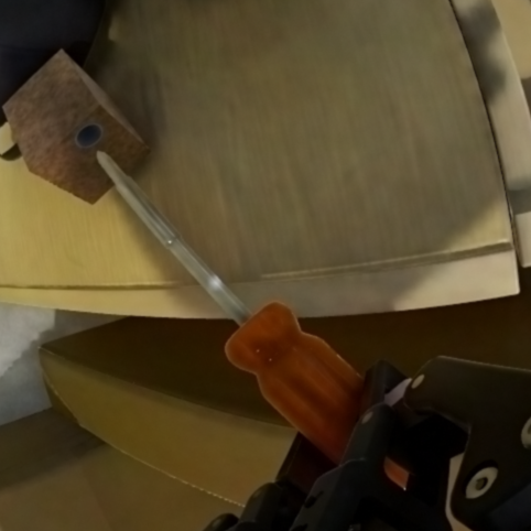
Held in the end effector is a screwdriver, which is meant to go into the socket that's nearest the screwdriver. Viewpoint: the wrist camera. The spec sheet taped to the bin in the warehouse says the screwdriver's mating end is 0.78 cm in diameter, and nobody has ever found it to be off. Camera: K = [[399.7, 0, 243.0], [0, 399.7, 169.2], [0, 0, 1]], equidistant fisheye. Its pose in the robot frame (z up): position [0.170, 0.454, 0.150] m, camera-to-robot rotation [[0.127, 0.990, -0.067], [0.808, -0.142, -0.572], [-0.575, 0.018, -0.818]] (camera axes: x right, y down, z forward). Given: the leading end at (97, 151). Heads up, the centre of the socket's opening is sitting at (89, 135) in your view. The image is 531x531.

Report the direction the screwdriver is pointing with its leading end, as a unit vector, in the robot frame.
[-0.74, -0.67, 0.08]
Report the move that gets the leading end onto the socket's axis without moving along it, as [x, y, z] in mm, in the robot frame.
[2.1, -2.5, -4.2]
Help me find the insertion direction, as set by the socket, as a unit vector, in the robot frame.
[-0.77, -0.64, 0.00]
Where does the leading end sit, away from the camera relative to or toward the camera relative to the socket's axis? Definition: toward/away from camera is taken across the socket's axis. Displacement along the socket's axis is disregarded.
Toward
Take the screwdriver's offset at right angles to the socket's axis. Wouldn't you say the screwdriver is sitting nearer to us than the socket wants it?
Yes
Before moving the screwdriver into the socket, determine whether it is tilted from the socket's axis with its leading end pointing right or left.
Left
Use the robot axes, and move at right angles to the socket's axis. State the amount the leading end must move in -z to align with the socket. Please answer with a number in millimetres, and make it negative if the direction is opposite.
4
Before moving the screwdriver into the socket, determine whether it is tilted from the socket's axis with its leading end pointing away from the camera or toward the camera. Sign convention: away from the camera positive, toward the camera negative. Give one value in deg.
-2
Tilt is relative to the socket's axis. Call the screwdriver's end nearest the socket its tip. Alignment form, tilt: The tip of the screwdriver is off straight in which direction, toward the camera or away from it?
The tip is off straight by 2° toward the camera.
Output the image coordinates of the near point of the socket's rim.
(84, 127)
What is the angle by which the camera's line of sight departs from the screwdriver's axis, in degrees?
52
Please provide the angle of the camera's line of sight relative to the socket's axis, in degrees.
48
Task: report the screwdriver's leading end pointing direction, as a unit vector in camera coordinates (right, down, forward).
[-0.68, -0.63, 0.37]
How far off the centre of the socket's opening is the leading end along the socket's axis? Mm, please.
16 mm
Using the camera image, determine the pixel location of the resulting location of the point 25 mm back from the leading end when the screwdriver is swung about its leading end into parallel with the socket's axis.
(123, 189)
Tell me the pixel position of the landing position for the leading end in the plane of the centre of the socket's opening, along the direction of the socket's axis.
(84, 130)
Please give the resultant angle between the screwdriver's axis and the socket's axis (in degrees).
5
